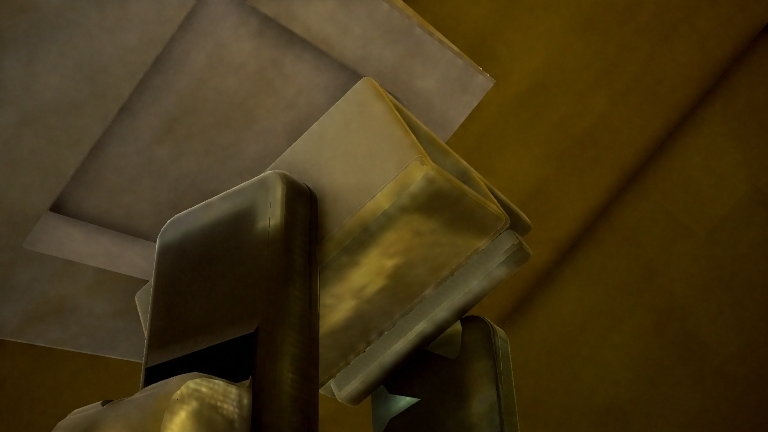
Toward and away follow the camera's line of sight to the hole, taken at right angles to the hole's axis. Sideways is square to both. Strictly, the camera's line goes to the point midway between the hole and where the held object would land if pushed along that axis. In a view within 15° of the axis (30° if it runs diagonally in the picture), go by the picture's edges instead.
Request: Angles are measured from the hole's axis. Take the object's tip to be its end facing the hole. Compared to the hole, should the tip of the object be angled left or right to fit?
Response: Left.

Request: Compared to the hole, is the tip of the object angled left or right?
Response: Right.

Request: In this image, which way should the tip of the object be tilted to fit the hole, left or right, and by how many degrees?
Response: Left, 8 degrees

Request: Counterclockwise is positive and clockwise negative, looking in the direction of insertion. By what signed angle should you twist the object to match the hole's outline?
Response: +6°

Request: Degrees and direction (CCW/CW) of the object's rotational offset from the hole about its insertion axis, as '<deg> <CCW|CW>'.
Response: 6 CW

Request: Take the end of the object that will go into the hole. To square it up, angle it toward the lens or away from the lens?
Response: Toward the lens

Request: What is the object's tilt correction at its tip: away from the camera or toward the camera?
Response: The tip needs 5° toward the camera.

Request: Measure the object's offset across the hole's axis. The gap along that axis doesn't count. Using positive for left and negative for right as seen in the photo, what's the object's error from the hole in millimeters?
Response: -5.7 mm

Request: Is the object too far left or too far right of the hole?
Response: right

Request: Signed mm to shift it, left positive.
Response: 5.7 mm

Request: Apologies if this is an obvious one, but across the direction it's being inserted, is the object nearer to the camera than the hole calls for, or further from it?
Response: further

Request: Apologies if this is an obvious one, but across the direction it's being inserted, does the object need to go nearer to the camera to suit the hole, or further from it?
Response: nearer

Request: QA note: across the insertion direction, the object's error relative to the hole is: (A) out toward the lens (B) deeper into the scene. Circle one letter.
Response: B
